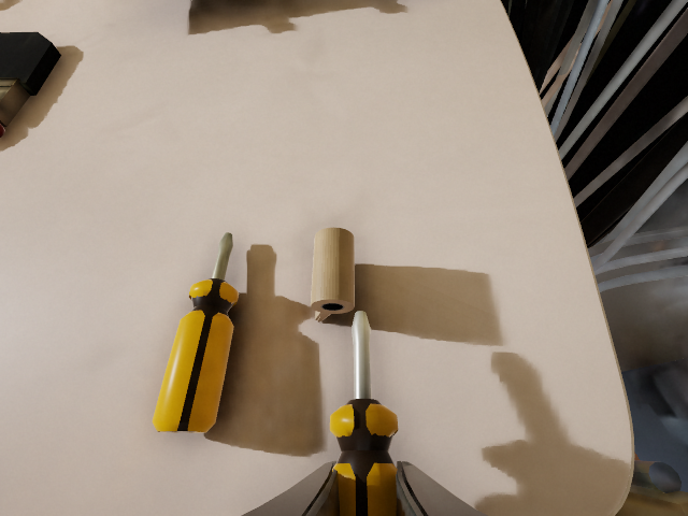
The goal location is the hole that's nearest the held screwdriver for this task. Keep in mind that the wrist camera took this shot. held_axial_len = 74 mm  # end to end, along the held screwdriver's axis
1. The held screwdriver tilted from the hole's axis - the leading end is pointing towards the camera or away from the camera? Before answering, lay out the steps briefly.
If it were straight, the held screwdriver would be seen about 72° from end-on
It's seen about 65° from end-on
Its tail end leans 72 - 65 = 7° towards the camera, so its leading end points away from the camera
Answer: Away
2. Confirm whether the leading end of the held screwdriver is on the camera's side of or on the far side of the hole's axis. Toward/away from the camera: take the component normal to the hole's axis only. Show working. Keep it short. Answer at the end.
Leading end at [360, 313], hole at [332, 307]
Gap along the axis ≈ 3.3 mm
Pushed straight in, it lands at [360, 302]
Its miss has a component of 4.7 px towards the camera
Scale that way ≈ 1.09 px/mm
Offset = 4.7 / 1.09 = 4.3 mm
Answer: Camera's side
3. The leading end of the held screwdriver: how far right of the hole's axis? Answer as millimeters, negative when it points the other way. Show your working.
Leading end at [360, 313], hole at [332, 307]
Gap along the axis ≈ 3.3 mm
Pushed straight in, it lands at [360, 302]
Its miss has a component of 27.7 px right
Scale that way ≈ 3.21 px/mm
Offset = 27.7 / 3.21 = 8.6 mm
Answer: 8.6
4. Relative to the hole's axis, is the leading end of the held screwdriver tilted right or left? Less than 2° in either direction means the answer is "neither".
neither
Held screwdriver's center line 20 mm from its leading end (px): [362, 382]
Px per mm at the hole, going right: 3.1
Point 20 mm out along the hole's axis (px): [330, 373]
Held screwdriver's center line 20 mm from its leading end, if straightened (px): [361, 384]
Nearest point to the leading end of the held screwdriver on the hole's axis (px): [332, 317]
